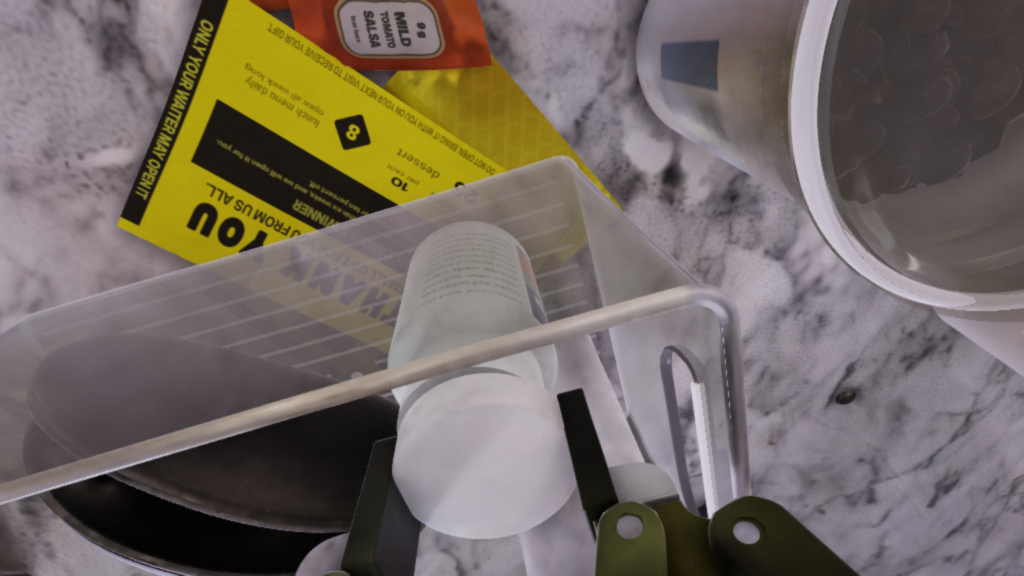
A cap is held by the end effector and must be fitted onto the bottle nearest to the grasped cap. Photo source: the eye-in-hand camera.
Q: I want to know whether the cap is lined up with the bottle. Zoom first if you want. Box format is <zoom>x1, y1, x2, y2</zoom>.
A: <zoom>360, 236, 700, 576</zoom>
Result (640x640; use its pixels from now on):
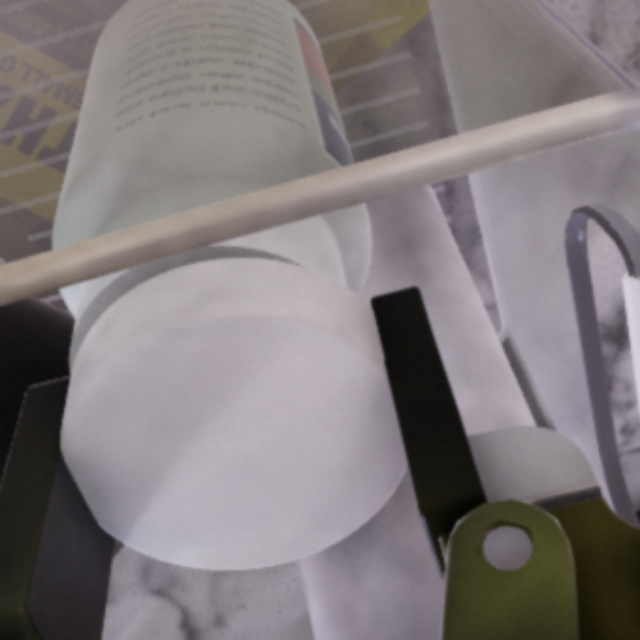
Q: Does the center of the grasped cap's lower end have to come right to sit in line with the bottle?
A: no
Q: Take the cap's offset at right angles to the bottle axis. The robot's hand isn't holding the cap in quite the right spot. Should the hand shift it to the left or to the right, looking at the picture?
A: It should shift it to the left.
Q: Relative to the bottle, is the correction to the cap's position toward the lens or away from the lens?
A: Toward the lens
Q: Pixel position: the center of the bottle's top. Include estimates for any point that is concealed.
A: [216, 366]
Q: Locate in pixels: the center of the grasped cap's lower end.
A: [237, 392]
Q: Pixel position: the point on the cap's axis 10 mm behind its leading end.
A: [239, 447]
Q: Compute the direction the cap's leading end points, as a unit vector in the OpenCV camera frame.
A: [-0.08, -0.43, 0.90]
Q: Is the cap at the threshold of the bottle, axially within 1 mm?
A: yes
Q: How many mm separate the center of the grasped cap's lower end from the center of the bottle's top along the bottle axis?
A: 1 mm
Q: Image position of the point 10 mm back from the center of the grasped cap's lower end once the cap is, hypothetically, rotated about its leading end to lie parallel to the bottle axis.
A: [240, 447]
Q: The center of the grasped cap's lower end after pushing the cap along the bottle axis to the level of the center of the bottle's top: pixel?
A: [237, 389]
